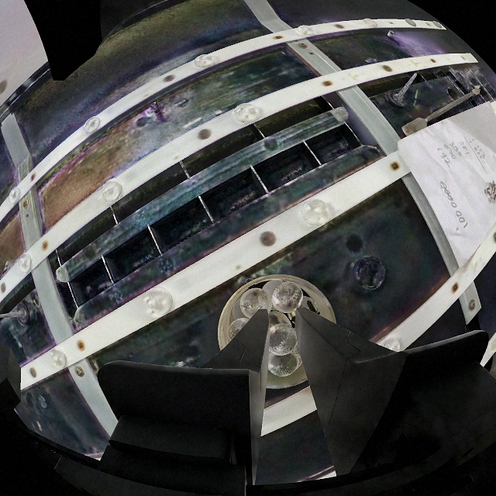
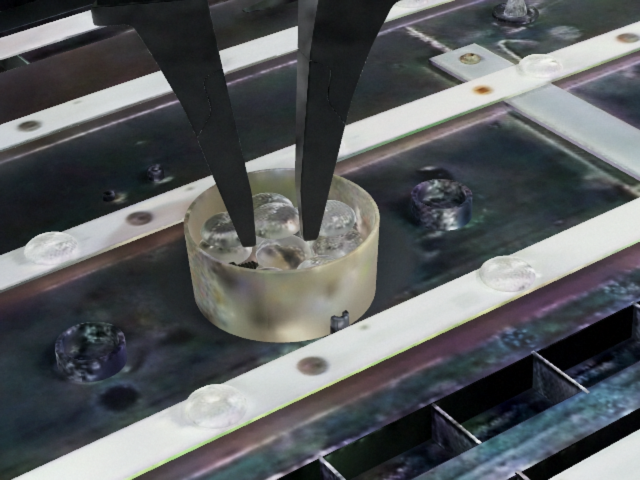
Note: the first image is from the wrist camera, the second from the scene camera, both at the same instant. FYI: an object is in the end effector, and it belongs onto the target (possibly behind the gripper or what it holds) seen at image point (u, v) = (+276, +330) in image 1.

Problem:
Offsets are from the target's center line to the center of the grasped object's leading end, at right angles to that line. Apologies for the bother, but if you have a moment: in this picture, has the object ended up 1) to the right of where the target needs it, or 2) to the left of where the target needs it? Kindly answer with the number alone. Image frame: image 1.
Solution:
1
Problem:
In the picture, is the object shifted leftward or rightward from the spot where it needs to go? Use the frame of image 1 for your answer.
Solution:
It's shifted rightward.
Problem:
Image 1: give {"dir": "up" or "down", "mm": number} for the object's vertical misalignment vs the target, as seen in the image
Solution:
{"dir": "down", "mm": 3}
